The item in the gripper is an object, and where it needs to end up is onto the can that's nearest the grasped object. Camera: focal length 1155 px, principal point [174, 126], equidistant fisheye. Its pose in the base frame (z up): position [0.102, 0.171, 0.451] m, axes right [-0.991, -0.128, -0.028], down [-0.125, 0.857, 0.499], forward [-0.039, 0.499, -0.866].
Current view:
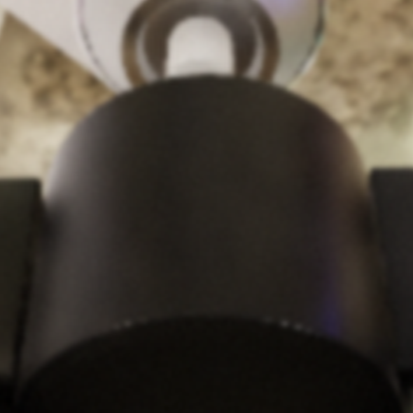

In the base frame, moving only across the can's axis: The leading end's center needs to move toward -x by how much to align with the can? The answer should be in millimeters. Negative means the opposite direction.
-2.5
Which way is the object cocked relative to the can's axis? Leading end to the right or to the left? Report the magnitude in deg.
0°
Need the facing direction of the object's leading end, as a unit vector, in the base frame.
[0.03, -0.14, -0.99]
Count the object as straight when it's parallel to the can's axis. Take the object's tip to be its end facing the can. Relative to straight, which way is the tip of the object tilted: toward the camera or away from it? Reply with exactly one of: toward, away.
toward
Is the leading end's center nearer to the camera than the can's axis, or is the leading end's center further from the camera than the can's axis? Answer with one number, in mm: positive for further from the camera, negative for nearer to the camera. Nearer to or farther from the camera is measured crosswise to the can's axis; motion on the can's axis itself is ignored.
6.1
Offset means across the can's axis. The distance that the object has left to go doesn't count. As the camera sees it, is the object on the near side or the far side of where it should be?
the far side
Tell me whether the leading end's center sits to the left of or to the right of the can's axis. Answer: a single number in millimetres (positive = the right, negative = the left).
1.7
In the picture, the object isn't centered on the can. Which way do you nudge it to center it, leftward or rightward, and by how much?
Leftward, 1.7 mm
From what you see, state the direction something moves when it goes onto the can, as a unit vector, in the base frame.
[0.00, 0.00, -1.00]
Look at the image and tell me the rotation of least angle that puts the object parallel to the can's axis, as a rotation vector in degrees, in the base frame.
[8, 1, 0]
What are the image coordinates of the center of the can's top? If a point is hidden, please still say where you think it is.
[199, 87]
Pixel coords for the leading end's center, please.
[208, 204]
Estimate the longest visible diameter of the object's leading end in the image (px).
323 px
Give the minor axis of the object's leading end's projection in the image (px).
240 px
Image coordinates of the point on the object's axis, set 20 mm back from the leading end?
[208, 296]
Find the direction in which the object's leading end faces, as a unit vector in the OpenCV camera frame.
[0.02, -0.62, 0.79]
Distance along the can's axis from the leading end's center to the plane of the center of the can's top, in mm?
28.1 mm
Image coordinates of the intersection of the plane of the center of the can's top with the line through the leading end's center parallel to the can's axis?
[208, 117]
